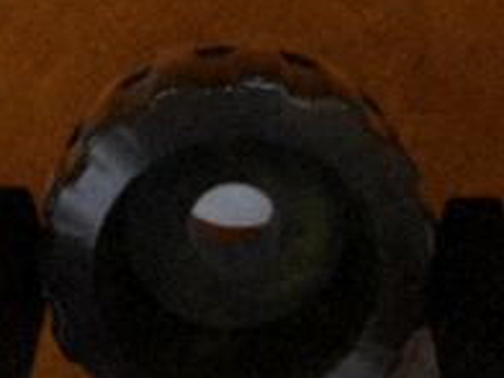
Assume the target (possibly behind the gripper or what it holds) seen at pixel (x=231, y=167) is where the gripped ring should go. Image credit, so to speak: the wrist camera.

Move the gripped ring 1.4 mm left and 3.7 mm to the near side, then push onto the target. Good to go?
Not yet. Swing the gripped ring's rear end 6° left and 2° to the far side, pivoting on its leading end. Then make that move, and push it straight on.
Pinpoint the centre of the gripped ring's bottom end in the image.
(231, 202)
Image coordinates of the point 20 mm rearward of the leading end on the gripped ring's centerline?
(235, 245)
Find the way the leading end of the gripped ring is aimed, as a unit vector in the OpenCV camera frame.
[-0.01, -0.30, 0.95]
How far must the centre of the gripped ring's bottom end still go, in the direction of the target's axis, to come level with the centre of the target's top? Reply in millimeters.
8.7 mm
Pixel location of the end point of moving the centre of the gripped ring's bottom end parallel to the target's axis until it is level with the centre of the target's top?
(234, 186)
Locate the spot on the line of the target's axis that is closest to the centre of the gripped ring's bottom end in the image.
(228, 182)
